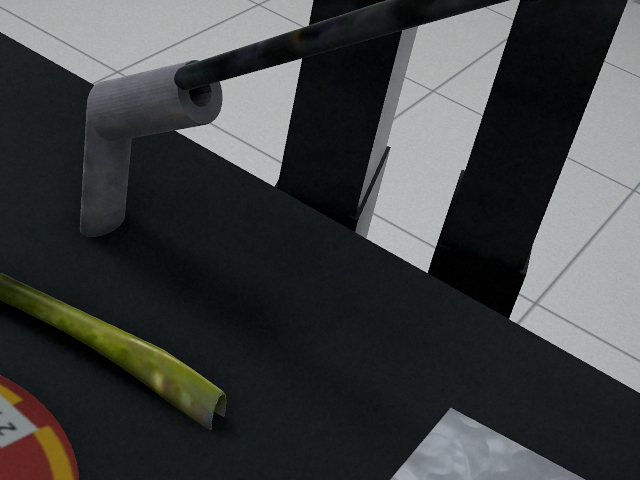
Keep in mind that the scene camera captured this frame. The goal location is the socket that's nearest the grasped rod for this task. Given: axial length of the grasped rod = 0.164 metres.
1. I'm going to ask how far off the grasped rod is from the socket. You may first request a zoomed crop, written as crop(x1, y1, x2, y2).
crop(70, 0, 260, 190)
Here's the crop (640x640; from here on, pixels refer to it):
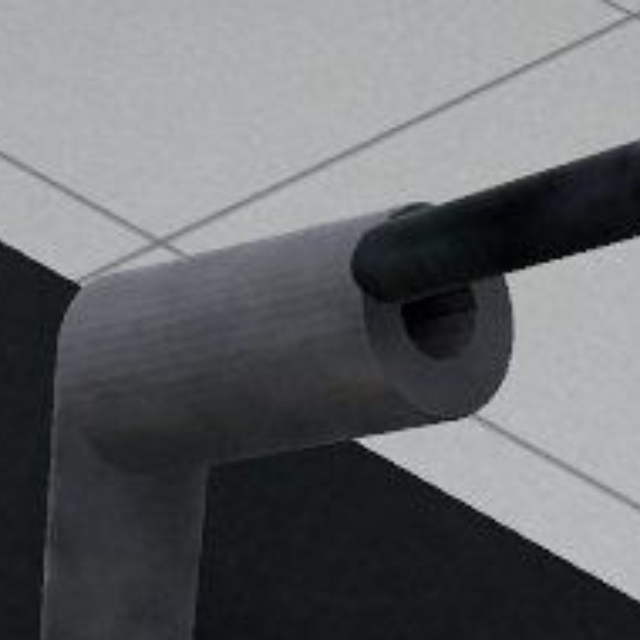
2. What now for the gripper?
Swing the grasped rod's tail end 3° toward the bottom of the picture and 6° further from the camera, pivoting on its leading end. Shift the grasped rod 4.5 mm toward the bottom of the picture and 8.0 mm further from the camera. Then push it straight in.
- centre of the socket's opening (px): (439, 311)
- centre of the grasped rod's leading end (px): (378, 267)
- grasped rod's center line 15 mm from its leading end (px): (496, 231)
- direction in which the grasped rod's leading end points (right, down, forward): [-0.71, 0.08, 0.70]
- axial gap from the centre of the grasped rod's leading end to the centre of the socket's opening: 1.9 mm
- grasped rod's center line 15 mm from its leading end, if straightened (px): (513, 237)
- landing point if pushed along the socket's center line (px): (361, 271)
